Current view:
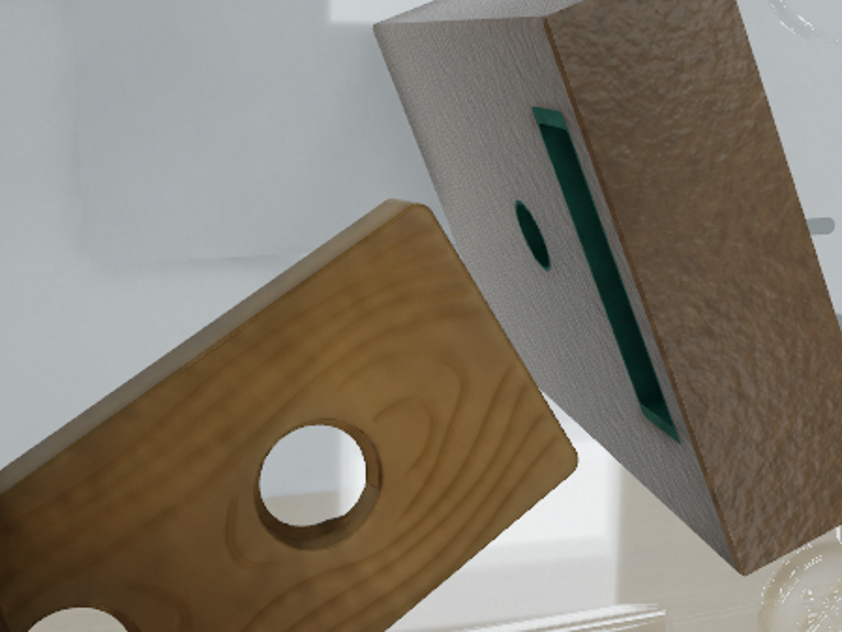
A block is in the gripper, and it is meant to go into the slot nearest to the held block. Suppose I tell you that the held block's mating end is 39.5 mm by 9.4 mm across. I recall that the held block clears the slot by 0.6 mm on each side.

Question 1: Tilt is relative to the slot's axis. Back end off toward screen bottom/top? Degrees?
Toward screen bottom, 12°
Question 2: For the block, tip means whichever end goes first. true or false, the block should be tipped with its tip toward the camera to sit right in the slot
true
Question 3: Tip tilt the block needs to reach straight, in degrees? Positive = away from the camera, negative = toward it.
-5°
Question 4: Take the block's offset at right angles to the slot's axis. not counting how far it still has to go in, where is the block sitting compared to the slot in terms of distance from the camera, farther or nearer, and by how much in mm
nearer, 3.3 mm
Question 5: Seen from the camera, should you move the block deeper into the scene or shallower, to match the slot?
Deeper
